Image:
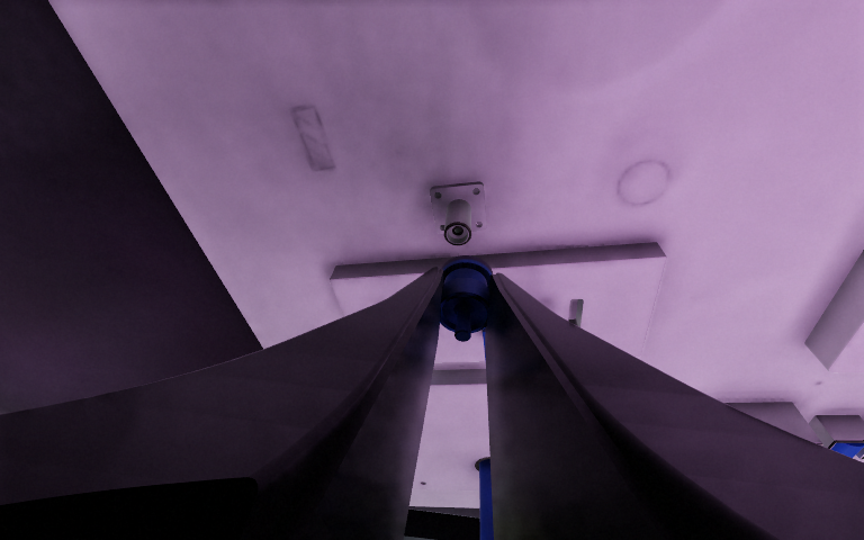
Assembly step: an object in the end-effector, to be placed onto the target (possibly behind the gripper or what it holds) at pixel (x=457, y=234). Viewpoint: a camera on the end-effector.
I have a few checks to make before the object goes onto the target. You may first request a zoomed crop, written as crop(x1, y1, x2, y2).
crop(370, 170, 560, 360)
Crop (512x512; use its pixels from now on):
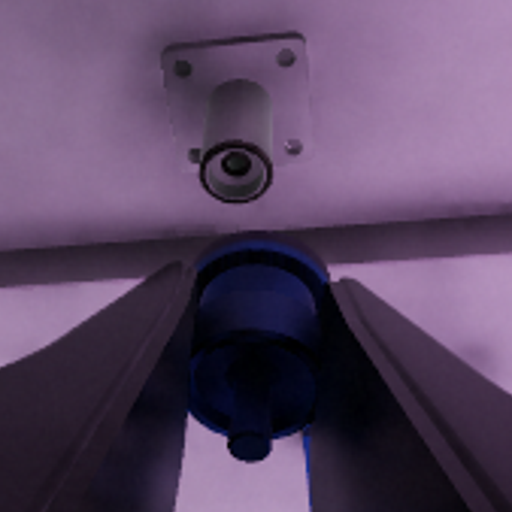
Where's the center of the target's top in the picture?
x=235, y=175
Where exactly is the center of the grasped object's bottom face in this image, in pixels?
x=258, y=287
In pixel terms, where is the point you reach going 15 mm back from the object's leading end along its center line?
x=252, y=390
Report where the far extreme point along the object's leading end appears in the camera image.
x=255, y=343
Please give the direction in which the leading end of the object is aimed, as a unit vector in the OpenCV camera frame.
[0.10, -0.59, 0.80]
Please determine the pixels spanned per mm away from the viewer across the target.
7.5
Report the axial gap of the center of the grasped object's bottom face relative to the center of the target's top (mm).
18
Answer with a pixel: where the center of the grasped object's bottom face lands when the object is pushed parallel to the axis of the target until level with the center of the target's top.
x=260, y=188
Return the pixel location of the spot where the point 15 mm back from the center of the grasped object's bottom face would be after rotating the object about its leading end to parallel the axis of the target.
x=256, y=393
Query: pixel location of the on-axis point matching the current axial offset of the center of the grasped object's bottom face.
x=230, y=272
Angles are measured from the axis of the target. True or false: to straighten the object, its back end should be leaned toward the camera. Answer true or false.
false
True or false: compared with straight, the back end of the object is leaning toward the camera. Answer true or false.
true
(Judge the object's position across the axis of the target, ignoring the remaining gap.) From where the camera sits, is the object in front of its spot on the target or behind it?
behind
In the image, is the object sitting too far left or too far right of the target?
Right
